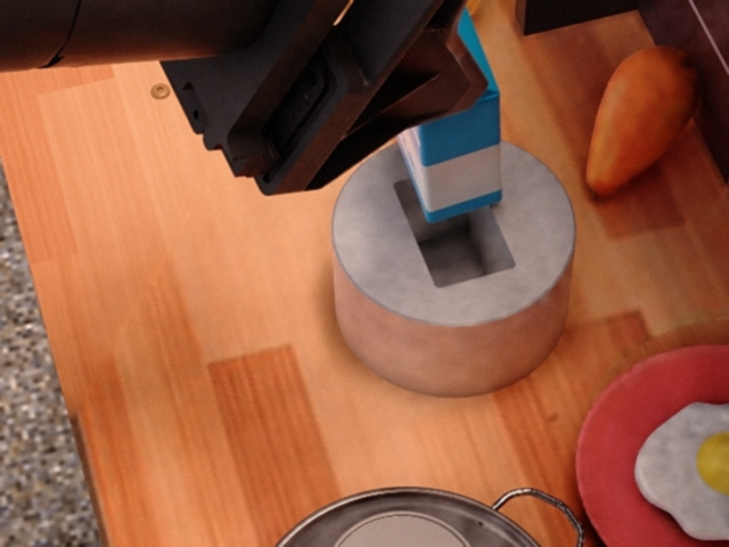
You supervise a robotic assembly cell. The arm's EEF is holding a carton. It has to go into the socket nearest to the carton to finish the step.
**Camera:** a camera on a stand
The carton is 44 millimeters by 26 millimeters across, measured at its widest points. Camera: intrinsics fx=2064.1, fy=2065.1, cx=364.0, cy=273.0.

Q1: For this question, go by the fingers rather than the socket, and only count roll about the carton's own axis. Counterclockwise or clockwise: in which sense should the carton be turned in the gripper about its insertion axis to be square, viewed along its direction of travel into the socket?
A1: Counterclockwise

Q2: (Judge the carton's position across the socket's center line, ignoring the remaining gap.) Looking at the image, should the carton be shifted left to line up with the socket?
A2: No

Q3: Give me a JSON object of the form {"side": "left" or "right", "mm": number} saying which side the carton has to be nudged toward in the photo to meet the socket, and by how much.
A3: {"side": "right", "mm": 3}

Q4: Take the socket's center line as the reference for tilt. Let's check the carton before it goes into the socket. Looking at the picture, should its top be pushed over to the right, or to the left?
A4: Right

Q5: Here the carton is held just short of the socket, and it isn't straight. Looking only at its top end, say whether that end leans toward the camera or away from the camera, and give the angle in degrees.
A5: Toward the camera, 12°

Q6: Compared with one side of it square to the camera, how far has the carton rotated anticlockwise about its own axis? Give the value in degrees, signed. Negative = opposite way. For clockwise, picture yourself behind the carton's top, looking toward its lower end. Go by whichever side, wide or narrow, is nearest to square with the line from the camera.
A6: 15

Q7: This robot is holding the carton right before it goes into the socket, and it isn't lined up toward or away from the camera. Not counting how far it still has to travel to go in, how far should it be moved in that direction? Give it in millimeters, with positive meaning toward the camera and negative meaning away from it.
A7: +23 mm

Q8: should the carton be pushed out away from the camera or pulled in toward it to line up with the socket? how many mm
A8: pulled in toward the camera, 23 mm
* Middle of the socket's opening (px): [453, 224]
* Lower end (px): [444, 157]
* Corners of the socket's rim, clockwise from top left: [391, 183], [470, 162], [517, 267], [436, 289]
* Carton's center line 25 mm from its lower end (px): [442, 121]
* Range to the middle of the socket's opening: 67.2 cm
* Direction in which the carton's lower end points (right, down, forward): [0.07, 0.40, 0.91]
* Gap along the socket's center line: 6 mm
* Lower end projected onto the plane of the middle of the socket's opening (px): [444, 168]
